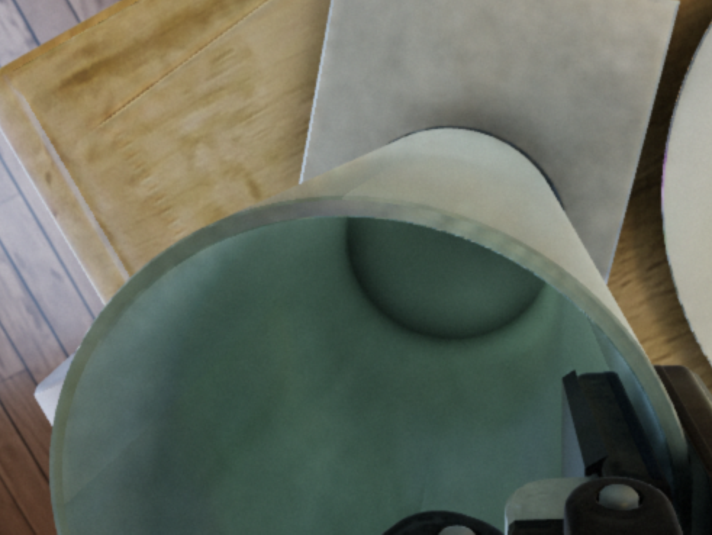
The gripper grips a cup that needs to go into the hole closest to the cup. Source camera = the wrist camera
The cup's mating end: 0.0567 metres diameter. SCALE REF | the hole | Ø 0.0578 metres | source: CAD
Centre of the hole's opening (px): x=451, y=240
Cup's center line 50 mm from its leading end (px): x=426, y=310
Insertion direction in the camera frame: [0.15, -0.24, 0.96]
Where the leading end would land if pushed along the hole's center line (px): x=453, y=229

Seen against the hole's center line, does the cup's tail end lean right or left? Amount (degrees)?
0°

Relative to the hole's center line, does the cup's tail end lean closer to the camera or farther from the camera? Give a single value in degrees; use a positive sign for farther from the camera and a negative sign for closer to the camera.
0

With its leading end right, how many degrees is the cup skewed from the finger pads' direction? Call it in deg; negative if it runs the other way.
8

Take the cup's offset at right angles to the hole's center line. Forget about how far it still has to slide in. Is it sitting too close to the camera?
Yes

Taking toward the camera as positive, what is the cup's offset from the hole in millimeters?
2.6 mm
